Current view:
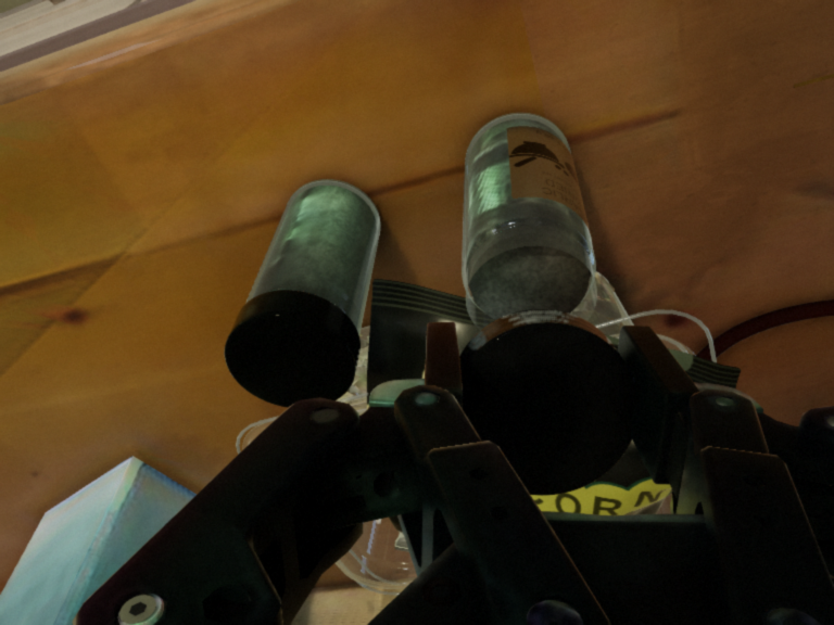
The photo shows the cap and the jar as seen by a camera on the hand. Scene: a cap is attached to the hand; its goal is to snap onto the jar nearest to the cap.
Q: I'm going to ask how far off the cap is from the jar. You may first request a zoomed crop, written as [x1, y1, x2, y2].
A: [280, 70, 710, 500]
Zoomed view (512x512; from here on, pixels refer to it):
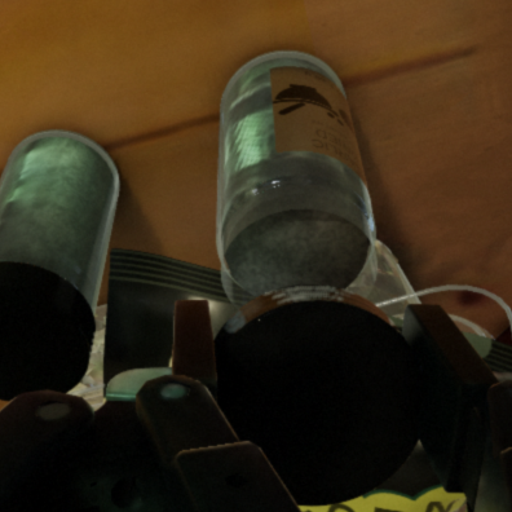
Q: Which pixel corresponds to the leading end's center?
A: (306, 383)
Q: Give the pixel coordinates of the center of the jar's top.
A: (296, 253)
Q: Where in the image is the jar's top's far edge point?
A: (301, 305)
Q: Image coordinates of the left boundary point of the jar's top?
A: (226, 260)
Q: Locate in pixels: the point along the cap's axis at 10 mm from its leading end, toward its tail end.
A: (312, 402)
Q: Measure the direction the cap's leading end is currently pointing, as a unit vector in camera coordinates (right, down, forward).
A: [0.05, -0.27, 0.96]
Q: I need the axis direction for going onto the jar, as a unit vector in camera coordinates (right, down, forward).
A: [0.07, -0.64, 0.76]
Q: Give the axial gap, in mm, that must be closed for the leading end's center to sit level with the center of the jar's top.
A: 47.8 mm
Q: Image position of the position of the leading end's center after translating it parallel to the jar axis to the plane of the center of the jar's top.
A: (293, 248)
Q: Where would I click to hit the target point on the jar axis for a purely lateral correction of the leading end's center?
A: (309, 388)
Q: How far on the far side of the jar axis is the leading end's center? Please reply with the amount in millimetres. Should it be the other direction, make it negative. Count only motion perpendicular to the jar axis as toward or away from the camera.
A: -1.5
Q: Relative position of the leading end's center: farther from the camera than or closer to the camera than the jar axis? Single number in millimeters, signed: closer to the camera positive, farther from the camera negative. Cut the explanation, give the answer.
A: 1.5
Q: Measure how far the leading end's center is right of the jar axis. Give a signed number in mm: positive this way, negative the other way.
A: -0.5
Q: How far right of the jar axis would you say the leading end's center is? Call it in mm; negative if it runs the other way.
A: -0.5
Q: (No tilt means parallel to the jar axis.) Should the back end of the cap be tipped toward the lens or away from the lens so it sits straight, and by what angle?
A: Away from the lens, 24°
